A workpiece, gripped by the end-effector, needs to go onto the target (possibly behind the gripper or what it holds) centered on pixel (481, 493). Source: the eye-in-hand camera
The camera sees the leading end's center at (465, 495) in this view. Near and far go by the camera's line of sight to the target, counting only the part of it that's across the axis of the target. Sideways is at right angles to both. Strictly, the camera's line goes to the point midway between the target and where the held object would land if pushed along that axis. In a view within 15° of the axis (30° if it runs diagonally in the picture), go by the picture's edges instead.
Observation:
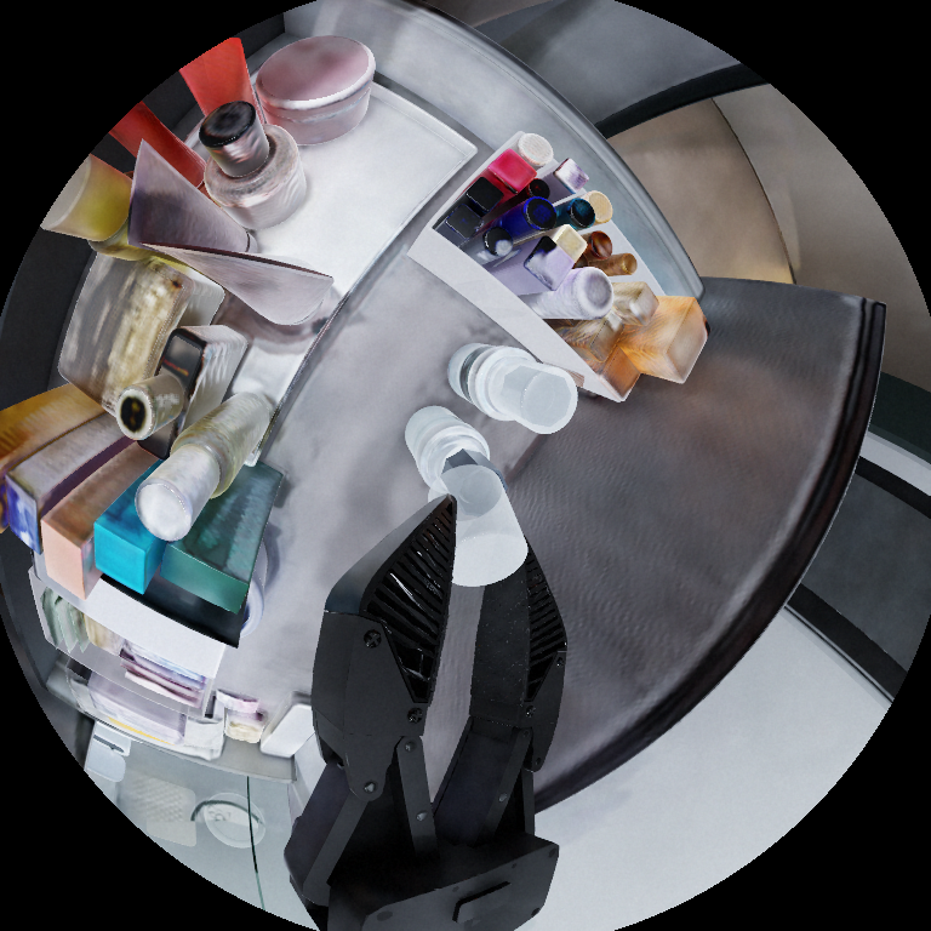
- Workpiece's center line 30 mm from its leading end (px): (481, 550)
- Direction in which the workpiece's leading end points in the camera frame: [-0.19, -0.60, 0.78]
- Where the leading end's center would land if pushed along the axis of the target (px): (458, 485)
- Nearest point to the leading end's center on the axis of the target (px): (489, 502)
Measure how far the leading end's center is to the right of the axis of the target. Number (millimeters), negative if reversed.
-6.1
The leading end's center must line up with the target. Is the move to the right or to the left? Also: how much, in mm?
Right, 6.1 mm
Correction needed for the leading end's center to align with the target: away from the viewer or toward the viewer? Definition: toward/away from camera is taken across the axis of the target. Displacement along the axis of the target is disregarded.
Away
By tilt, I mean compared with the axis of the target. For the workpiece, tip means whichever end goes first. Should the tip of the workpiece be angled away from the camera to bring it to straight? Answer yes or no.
yes
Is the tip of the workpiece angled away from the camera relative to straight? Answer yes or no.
no
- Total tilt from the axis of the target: 15°
